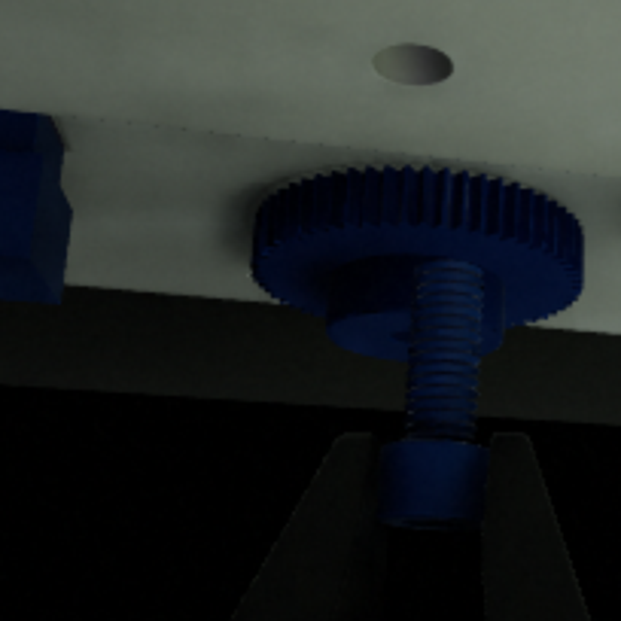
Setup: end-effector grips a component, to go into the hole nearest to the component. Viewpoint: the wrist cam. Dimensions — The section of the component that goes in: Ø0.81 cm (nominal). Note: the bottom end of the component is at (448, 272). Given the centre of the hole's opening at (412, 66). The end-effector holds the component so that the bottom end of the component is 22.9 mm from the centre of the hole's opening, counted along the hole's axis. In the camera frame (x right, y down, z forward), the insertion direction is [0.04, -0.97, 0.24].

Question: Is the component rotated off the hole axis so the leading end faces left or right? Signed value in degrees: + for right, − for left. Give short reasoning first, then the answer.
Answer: Leading end at (448, 272)
20 mm back along its center line: (438, 447)
If it were straight, that would be at (441, 446)
The difference has a component of 2.4 px left
At about 9.22 px/mm, that's 2.4 / 9.22 = 0.3 mm
Its tail end leans asin(0.3 / 20) = 1° that way, so its leading end points right
So: 1
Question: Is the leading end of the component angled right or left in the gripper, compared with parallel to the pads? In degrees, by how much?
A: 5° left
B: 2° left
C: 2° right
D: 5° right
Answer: C
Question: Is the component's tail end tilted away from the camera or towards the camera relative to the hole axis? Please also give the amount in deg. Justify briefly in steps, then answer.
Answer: If it were straight, the component would be seen about 70° from end-on
It's seen about 71° from end-on
Its tail end leans 71 - 70 = 1° away from the camera, so its leading end points towards the camera
So: 1° away
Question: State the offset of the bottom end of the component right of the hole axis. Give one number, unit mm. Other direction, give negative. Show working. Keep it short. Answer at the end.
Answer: Leading end at (448, 272), hole at (412, 66)
Gap along the axis ≈ 22.9 mm
Pushed straight in, it lands at (457, 88)
Its miss has a component of 45.5 px right
Scale that way ≈ 8.65 px/mm
Offset = 45.5 / 8.65 = 5.3 mm
So: 5.3
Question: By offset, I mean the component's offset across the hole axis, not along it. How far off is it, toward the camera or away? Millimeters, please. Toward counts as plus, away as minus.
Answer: -4.3 mm
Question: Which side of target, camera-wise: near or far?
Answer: Far.
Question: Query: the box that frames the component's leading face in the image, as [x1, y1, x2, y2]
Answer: [412, 259, 484, 283]
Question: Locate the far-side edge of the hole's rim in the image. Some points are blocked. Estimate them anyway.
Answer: (412, 86)
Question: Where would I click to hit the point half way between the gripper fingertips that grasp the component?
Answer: (439, 444)
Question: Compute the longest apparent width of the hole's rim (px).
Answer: 79
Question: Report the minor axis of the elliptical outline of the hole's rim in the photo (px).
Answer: 41
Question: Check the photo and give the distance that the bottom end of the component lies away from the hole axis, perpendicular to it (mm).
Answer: 6.8
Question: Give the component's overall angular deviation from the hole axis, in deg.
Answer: 1
